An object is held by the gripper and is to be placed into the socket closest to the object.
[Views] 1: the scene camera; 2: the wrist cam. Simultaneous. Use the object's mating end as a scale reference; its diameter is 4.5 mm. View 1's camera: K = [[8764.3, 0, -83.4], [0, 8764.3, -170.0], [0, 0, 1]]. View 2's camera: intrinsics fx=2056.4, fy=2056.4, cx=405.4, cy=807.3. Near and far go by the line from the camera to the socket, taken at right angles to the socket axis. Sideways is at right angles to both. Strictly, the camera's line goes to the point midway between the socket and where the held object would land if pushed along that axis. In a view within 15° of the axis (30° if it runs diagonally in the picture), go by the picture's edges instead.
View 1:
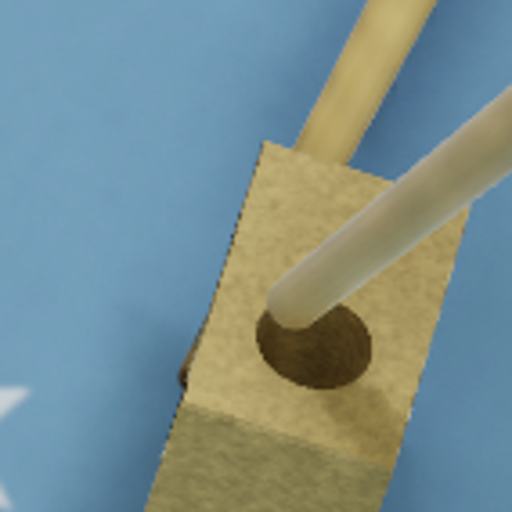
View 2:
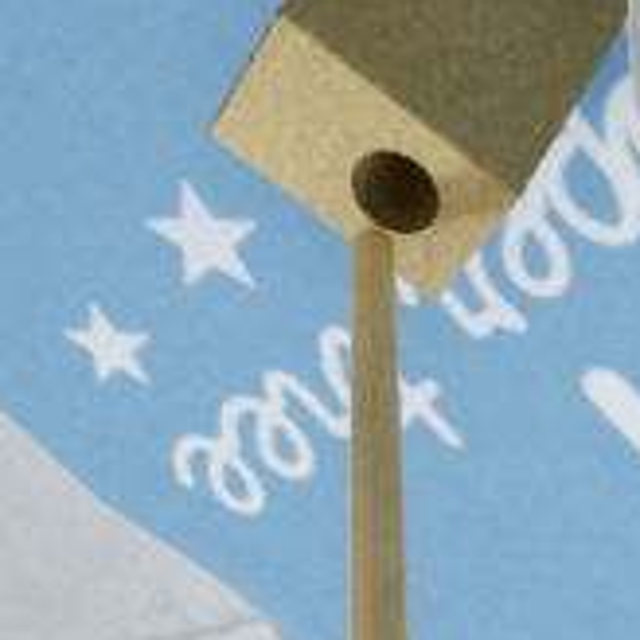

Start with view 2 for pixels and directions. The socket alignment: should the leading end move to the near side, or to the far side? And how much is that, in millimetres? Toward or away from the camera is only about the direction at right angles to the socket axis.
near side, 3 mm
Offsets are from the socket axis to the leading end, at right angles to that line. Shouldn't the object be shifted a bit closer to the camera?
Yes
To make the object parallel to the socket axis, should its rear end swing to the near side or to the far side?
far side
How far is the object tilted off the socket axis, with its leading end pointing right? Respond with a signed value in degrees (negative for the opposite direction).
-20
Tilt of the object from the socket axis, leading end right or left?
left
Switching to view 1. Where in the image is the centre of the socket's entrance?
(314,341)
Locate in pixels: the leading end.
(290,305)
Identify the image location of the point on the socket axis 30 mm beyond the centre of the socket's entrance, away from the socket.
(395,100)
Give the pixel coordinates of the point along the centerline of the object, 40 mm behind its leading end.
(462,169)
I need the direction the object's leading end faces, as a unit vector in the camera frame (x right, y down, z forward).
[-0.27, 0.30, 0.92]
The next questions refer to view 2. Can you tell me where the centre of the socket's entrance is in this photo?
(395,192)
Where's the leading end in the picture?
(373,242)
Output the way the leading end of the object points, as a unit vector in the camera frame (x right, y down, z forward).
[-0.02, -0.78, 0.63]
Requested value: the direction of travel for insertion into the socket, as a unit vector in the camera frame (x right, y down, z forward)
[0.37, -0.73, 0.57]
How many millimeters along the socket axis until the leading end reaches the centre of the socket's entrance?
5 mm
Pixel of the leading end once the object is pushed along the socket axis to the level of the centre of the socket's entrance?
(390,215)
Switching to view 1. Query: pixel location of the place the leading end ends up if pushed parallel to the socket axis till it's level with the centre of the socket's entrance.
(278,340)
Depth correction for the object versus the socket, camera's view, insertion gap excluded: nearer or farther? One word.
farther
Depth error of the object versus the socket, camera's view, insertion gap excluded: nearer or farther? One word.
nearer
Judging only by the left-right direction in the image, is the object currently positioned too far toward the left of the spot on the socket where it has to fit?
Yes
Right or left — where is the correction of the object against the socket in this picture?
Right
